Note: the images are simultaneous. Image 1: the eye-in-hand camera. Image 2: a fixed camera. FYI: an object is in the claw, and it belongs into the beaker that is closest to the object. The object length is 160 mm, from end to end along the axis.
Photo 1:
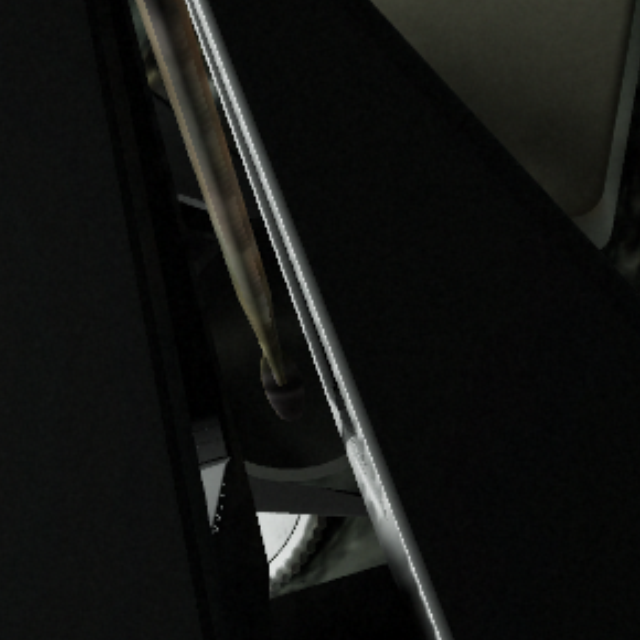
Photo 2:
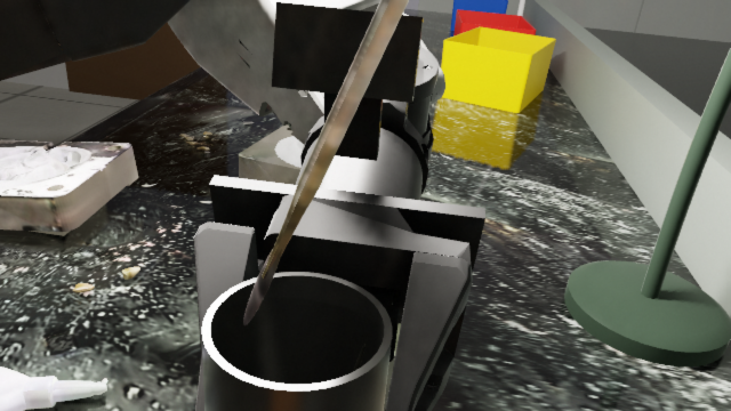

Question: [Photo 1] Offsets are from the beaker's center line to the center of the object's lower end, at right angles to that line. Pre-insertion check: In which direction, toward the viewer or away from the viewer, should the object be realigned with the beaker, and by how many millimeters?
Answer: Away from the viewer, 5.7 mm
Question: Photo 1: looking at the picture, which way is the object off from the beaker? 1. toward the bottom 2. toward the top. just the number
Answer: 1
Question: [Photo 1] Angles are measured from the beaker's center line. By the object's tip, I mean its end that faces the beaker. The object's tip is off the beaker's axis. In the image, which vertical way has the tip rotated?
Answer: Down
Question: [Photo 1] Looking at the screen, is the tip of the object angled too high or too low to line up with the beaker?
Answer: Too low
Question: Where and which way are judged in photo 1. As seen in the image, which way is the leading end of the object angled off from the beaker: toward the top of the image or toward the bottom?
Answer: bottom
